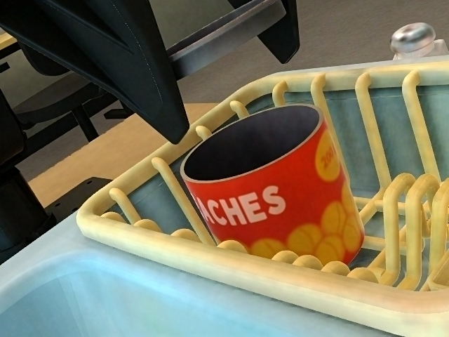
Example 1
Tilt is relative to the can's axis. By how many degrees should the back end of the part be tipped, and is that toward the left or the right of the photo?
5.5°, toward the right.
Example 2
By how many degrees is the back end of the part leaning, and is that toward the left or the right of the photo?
5.5°, toward the left.
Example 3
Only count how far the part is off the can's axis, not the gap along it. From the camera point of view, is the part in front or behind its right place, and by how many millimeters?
In front, 1.9 mm
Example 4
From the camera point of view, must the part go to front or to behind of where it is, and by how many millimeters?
To behind, 1.9 mm
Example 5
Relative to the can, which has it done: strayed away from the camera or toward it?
toward
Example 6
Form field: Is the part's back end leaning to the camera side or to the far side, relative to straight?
The back end leans 6.5° to the far side.
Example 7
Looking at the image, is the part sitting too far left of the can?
No
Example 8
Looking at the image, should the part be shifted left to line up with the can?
Yes
